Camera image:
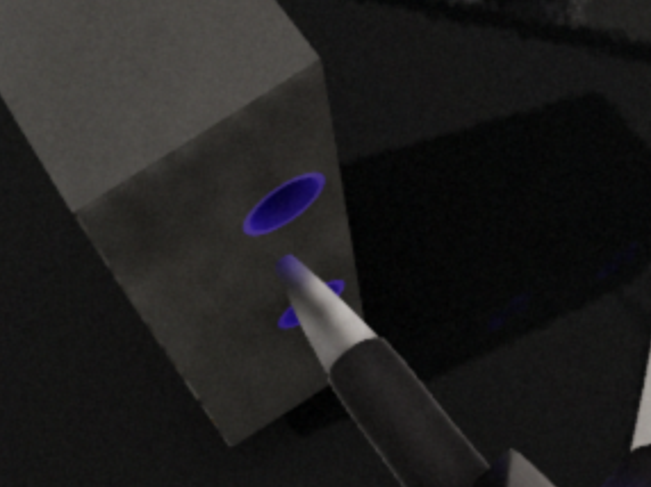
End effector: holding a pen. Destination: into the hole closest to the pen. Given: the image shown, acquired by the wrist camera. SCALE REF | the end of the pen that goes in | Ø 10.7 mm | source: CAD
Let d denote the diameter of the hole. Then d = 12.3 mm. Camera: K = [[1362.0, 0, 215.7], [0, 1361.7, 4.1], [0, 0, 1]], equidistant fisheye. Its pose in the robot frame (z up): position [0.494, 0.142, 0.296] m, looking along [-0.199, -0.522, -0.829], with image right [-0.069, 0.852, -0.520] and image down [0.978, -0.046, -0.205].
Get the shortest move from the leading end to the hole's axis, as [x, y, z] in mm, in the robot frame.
[-3.7, 4.1, 0.5]

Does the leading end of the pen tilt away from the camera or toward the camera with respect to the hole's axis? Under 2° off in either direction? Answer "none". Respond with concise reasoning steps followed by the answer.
If it were straight, the pen would be seen about 71° from end-on
It's seen about 65° from end-on
Its rear end leans 71 - 65 = 6° toward the camera, so its leading end points away from the camera
Answer: Away

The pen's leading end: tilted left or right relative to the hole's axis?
Left

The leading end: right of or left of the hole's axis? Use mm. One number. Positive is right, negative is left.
-5.0
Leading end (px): x=283, y=262
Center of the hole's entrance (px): x=284, y=204
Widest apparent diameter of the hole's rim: 82 px
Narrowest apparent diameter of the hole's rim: 30 px
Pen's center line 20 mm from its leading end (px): x=359, y=363
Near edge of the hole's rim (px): x=275, y=191
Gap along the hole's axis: 6.6 mm
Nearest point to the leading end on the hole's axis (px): x=308, y=238
